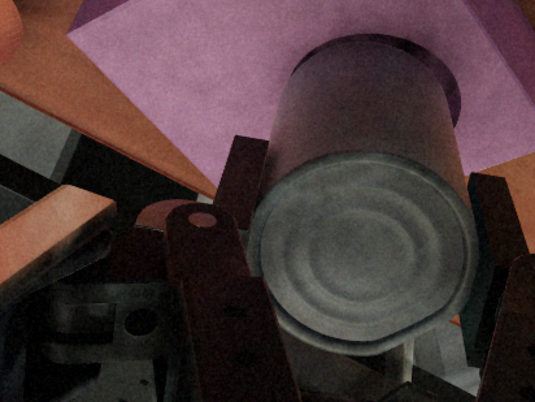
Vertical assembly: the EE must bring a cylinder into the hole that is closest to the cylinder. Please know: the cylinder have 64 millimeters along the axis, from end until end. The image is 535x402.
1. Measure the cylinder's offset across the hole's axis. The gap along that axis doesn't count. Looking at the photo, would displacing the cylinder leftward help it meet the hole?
No
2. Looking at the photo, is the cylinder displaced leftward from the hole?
Yes
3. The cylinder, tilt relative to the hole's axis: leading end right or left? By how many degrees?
3° left
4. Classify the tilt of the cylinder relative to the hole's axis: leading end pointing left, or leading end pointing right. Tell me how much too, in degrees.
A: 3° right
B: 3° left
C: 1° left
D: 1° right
B
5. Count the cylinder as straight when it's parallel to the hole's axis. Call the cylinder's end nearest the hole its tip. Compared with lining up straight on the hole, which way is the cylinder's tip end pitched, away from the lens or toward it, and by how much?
Away from the lens, 20°
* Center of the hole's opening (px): (373, 103)
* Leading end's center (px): (362, 123)
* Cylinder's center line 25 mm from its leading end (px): (362, 167)
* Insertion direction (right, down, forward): [0.12, -0.67, 0.73]
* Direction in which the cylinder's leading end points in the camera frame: [0.05, -0.38, 0.92]
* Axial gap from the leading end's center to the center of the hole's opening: 7.9 mm
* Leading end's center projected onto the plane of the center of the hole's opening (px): (365, 102)
